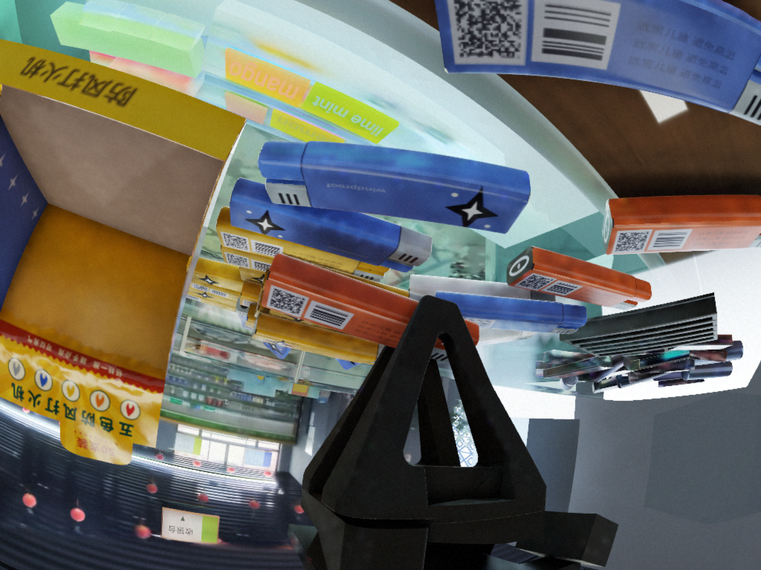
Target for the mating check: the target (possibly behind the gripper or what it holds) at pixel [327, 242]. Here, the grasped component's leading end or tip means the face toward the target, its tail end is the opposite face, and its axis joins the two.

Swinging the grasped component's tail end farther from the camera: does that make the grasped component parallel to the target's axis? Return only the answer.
Yes
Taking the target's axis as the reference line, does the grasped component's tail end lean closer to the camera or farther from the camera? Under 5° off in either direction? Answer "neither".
Closer
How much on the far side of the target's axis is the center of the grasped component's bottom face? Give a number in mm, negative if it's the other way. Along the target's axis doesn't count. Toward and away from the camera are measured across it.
0
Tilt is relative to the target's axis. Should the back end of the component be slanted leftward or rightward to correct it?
It should be slanted rightward.
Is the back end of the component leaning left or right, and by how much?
Left, 2°
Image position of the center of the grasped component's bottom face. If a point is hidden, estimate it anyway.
(375, 301)
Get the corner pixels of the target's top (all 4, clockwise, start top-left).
(228, 200), (431, 260), (406, 276), (229, 227)
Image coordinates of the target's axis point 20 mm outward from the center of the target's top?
(316, 288)
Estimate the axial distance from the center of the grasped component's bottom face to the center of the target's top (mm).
21 mm
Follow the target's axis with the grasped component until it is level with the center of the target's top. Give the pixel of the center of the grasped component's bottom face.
(383, 252)
